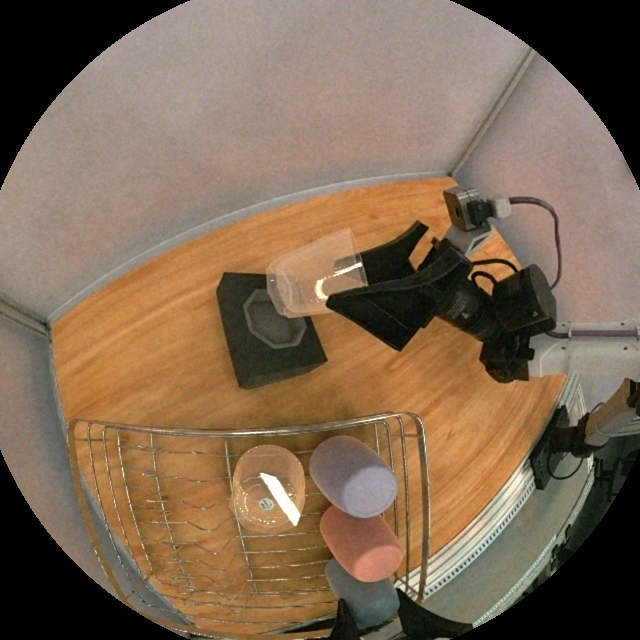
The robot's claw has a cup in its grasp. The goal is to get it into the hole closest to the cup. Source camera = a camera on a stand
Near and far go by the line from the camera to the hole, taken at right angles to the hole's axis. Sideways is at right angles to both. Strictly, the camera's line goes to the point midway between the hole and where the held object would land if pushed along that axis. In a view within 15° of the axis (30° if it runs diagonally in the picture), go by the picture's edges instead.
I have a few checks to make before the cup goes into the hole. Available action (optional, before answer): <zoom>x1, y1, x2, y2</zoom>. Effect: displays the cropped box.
<zoom>200, 150, 430, 380</zoom>
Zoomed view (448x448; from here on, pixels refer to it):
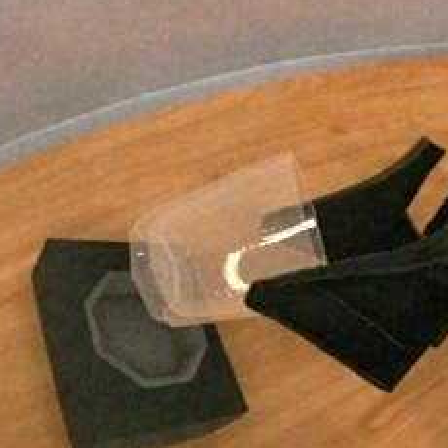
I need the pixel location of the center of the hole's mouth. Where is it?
(148, 324)
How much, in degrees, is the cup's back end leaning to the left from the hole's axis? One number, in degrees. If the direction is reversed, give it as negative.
-31.2
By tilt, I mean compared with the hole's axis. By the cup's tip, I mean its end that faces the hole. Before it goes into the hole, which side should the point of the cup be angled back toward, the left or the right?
It should be angled back toward the right.
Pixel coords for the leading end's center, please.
(157, 270)
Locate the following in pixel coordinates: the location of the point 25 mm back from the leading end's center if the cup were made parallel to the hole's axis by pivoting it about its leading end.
(179, 244)
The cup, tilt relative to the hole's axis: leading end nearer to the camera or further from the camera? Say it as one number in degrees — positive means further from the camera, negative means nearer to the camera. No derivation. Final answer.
-16.2
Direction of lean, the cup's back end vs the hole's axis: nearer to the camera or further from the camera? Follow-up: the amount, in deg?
16.2° further
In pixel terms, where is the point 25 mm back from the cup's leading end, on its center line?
(197, 259)
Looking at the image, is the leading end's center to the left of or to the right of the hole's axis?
left
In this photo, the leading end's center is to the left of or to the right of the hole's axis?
left
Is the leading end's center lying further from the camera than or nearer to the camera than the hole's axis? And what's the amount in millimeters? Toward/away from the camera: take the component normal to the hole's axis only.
14 mm further
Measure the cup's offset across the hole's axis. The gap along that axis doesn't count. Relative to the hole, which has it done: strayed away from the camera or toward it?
away
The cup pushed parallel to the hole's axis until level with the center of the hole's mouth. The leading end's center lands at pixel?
(139, 294)
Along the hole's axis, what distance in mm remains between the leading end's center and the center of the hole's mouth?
25 mm
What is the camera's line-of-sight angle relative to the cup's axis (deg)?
66.1
